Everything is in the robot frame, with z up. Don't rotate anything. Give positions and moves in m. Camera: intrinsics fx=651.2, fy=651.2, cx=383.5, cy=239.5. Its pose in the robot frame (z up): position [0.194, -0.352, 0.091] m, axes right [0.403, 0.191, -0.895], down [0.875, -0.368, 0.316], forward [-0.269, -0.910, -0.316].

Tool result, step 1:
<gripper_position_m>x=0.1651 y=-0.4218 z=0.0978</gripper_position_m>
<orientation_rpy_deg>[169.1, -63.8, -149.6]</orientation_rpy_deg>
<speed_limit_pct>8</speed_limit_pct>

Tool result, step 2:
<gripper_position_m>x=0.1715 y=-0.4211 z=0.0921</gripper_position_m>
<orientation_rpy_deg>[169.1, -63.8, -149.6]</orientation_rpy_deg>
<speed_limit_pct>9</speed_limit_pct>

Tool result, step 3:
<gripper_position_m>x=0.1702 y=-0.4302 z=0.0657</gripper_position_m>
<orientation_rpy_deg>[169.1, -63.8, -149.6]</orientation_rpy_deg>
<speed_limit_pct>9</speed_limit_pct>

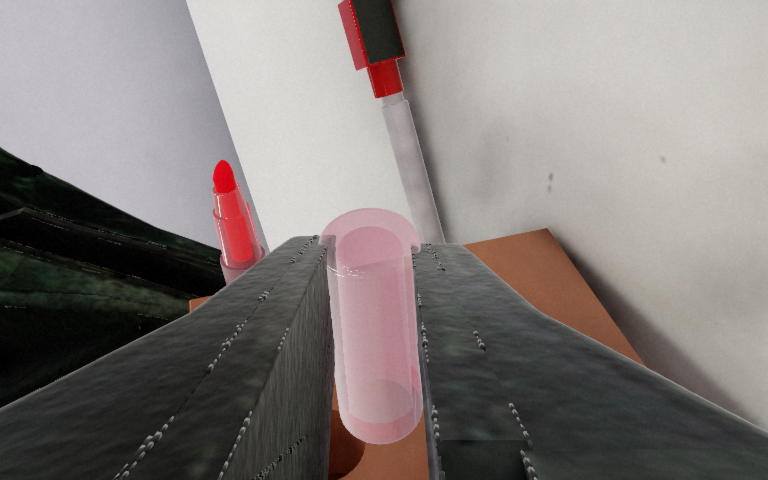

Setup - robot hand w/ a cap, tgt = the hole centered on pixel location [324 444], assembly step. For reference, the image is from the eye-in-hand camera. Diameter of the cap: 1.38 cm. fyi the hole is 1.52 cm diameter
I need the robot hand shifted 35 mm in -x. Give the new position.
x=0.1352 y=-0.4302 z=0.0657
